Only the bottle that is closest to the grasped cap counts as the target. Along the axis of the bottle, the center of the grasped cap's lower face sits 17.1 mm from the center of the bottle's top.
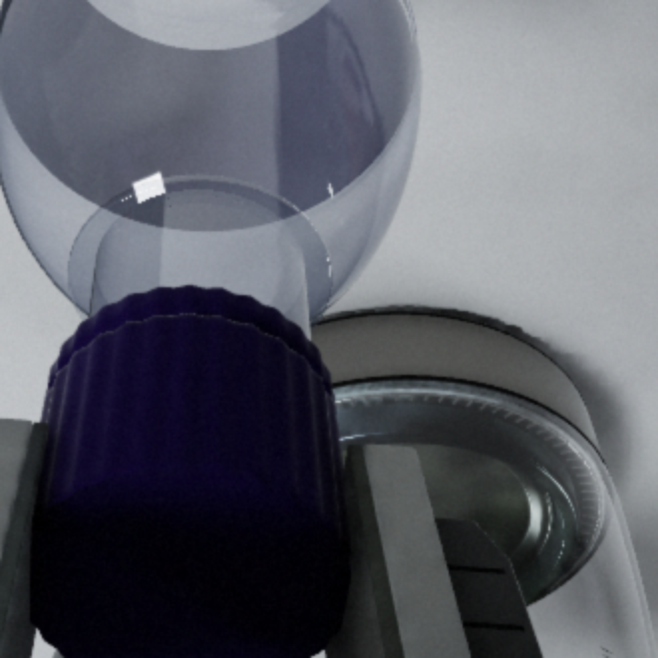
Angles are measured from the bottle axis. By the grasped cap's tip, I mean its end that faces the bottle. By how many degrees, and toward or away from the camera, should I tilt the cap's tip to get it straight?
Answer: 7 degrees, toward the camera.
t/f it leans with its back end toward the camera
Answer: true
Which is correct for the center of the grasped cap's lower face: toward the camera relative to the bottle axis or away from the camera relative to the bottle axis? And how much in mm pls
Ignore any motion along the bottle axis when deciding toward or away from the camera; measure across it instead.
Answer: 0.1 mm toward
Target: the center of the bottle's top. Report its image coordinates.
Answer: (199, 286)
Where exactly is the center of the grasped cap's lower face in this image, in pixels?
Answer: (189, 397)
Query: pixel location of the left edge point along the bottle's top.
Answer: (65, 282)
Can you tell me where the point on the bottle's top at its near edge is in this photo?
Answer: (202, 180)
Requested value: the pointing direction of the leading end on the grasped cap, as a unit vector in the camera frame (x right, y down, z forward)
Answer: [0.04, -0.51, 0.86]
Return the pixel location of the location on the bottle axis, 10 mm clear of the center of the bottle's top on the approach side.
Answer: (197, 348)
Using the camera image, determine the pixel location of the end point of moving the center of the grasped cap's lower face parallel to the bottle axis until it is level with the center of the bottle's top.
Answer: (193, 285)
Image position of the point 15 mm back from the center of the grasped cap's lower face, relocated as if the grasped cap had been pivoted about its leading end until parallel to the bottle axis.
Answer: (186, 519)
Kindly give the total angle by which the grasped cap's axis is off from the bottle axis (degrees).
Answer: 7
